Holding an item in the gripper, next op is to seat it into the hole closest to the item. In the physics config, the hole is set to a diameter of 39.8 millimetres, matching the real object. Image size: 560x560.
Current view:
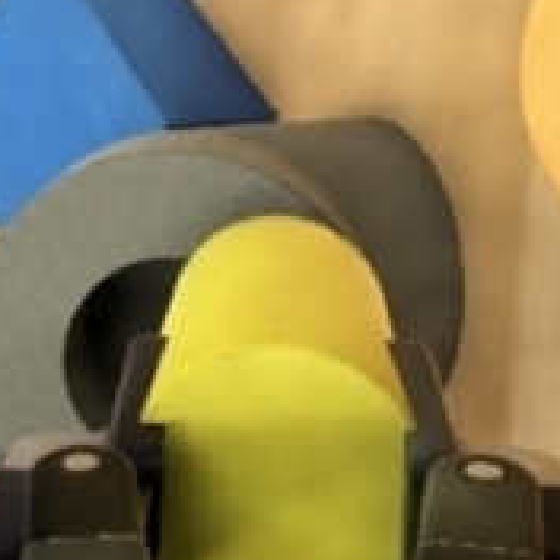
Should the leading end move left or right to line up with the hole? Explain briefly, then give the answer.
Leading end at x=278, y=321, hole at x=170, y=364
Gap along the axis ≈ 5.5 mm
Pushed straight in, it lands at x=278, y=314
Its miss has a component of 108.0 px right
Scale that way ≈ 5.48 px/mm
Offset = 108.0 / 5.48 = 19.7 mm
Answer: Left
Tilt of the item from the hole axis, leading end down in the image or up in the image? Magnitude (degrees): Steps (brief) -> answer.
Leading end at x=278, y=321
50 mm back along its center line: x=278, y=421
If it were straight, that would be at x=277, y=403
The difference has a component of 17.9 px down in the image
At about 6.96 px/mm, that's 17.9 / 6.96 = 2.6 mm
Its rear end leans asin(2.6 / 50) = 3° that way, so its leading end points up in the image
Answer: 3° up
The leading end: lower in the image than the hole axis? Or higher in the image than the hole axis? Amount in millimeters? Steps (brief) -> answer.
Leading end at x=278, y=321, hole at x=170, y=364
Gap along the axis ≈ 5.5 mm
Pushed straight in, it lands at x=278, y=314
Its miss has a component of 51.9 px up in the image
Scale that way ≈ 5.38 px/mm
Offset = 51.9 / 5.38 = 9.6 mm
Answer: 9.6 mm higher
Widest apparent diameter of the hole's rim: 217 px
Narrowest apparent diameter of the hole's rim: 210 px
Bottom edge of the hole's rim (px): x=170, y=470
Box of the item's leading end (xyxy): [171, 215, 385, 425]
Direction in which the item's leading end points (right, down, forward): [0.07, -0.15, 0.99]
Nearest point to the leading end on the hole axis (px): x=167, y=372
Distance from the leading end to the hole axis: 21.9 mm
